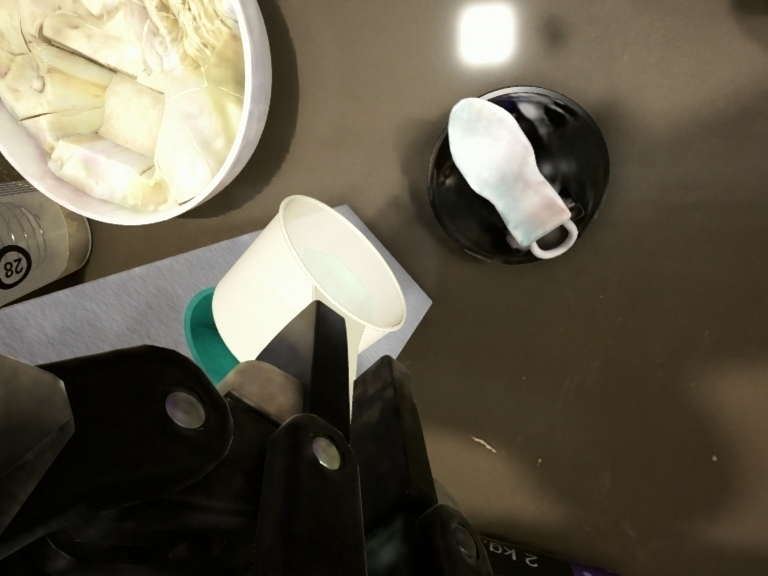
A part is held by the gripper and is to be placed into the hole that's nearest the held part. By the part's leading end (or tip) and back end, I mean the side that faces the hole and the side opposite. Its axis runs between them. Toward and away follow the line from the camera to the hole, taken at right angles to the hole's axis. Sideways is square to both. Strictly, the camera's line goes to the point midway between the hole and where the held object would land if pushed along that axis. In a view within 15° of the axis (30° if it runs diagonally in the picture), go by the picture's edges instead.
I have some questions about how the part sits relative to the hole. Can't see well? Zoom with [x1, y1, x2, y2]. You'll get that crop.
[100, 190, 360, 450]
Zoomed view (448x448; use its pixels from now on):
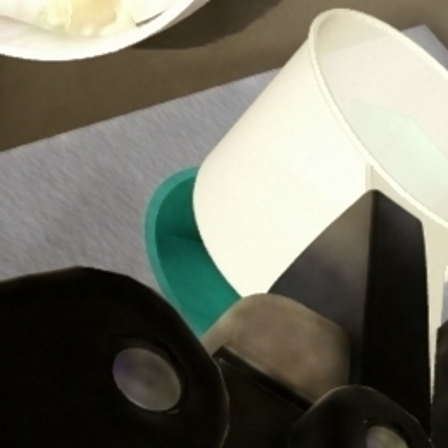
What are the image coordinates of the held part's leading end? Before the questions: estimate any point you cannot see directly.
(293, 244)
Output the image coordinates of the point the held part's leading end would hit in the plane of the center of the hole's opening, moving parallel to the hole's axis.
(262, 274)
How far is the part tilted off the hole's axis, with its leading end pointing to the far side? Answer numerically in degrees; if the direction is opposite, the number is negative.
-1
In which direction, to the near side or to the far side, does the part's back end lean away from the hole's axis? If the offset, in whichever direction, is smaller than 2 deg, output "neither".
neither
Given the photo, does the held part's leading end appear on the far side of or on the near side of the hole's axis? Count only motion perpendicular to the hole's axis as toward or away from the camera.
Near side
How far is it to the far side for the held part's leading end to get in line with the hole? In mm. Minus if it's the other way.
2
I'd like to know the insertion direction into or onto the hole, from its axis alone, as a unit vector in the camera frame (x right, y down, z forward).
[-0.70, 0.61, 0.38]
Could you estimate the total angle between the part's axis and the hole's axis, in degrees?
1
